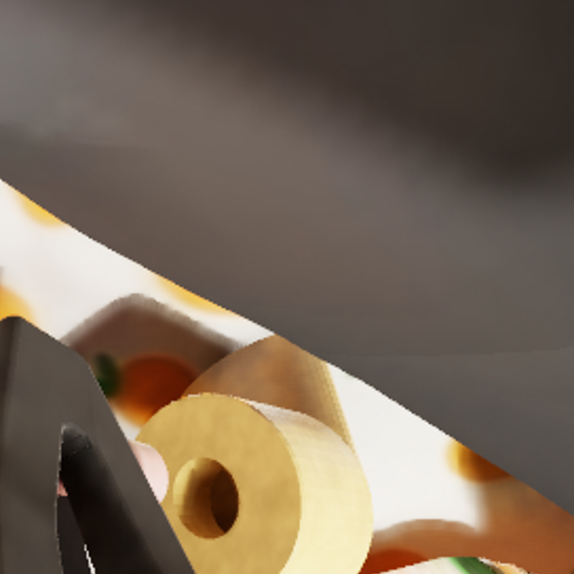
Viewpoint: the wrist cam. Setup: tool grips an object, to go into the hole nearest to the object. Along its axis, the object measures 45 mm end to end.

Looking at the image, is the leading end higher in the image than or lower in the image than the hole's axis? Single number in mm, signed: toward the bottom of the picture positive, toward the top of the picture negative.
-1.5

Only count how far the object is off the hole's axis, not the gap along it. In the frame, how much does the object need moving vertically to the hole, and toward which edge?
1.5 mm, toward the bottom edge

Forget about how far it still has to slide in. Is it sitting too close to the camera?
Yes
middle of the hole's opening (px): (205, 497)
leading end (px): (141, 477)
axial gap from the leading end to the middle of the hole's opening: 20.1 mm
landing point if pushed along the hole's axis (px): (221, 488)
